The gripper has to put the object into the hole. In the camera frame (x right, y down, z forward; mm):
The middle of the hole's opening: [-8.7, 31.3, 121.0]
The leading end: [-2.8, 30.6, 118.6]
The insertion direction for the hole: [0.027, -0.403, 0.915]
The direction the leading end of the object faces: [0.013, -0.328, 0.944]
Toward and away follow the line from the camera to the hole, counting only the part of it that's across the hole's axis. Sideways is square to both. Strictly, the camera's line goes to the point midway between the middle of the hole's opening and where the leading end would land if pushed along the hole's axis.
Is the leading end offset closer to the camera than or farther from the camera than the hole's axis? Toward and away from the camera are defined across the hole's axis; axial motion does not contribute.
Closer
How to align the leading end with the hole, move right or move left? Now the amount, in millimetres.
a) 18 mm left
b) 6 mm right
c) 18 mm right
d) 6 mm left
d
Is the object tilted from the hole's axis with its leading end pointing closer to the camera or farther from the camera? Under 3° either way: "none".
Farther
